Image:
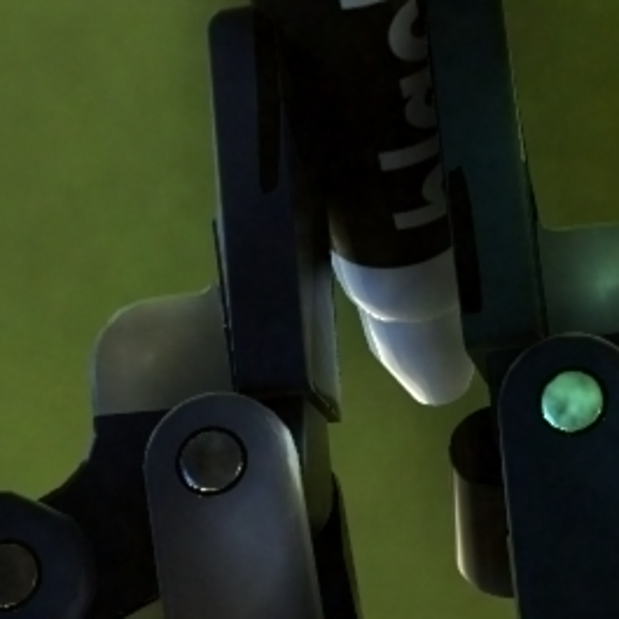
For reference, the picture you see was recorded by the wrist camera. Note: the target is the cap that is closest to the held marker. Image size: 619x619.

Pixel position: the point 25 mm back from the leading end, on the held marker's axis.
(404, 236)
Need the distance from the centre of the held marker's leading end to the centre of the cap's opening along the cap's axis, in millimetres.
17.8 mm
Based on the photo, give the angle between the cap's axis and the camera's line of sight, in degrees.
41°
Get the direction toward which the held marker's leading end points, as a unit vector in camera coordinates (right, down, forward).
[0.13, 0.65, 0.75]
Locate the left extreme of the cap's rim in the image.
(450, 453)
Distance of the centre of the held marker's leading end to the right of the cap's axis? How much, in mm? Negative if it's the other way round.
-6.9
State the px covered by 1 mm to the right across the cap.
7.3
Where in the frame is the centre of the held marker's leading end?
(439, 380)
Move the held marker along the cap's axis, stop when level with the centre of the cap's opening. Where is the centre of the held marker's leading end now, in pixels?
(455, 470)
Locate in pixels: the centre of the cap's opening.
(503, 444)
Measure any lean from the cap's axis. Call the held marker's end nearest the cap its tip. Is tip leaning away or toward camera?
away
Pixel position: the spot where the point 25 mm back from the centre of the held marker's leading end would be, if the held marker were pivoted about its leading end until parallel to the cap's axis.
(411, 228)
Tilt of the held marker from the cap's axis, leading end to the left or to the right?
right
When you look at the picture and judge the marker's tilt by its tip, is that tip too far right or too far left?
The tip is too far right.
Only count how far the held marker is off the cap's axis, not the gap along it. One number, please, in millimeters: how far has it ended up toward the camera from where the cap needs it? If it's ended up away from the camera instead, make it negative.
+3.2 mm
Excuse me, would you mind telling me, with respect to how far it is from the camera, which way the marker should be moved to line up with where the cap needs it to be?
Farther from the camera
